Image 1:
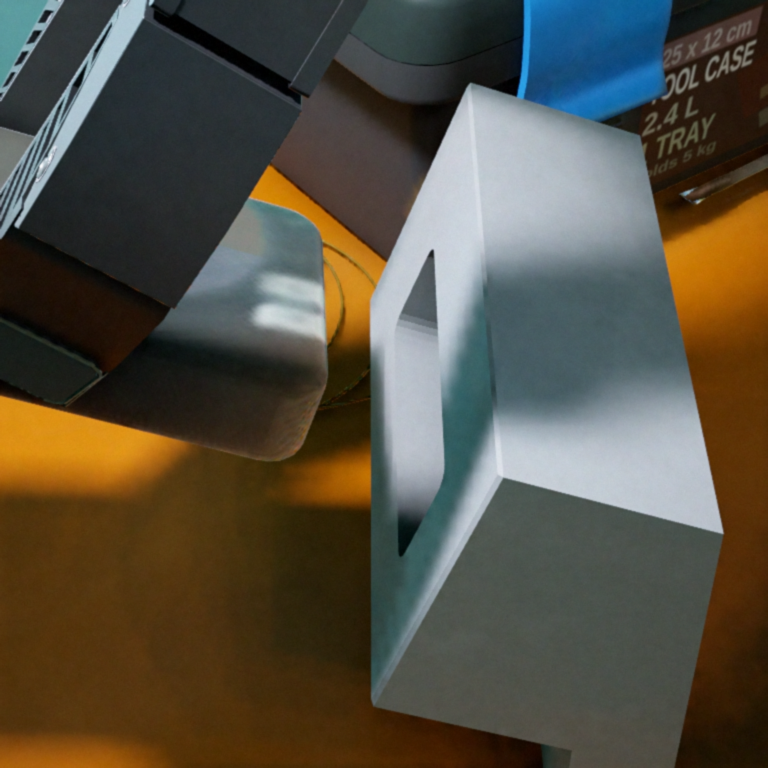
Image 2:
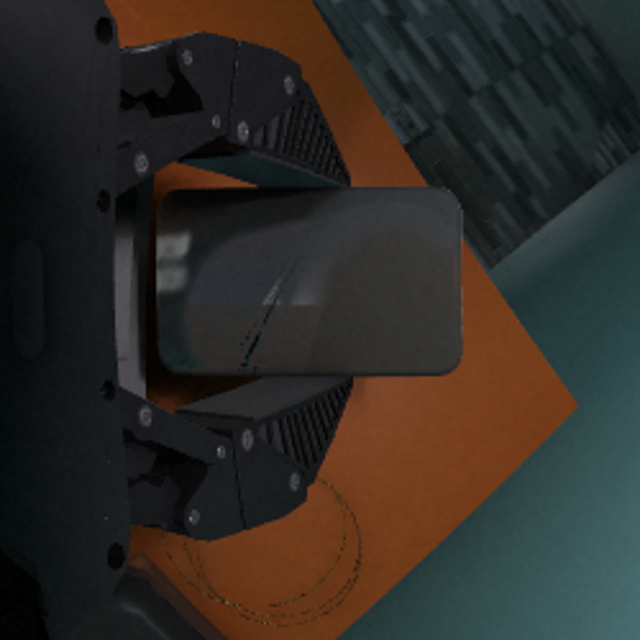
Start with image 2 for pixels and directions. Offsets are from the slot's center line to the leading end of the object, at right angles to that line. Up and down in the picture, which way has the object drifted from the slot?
Down
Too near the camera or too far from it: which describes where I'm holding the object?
Too near the camera.
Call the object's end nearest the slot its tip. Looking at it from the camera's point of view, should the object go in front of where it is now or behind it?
behind
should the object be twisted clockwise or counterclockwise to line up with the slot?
clockwise
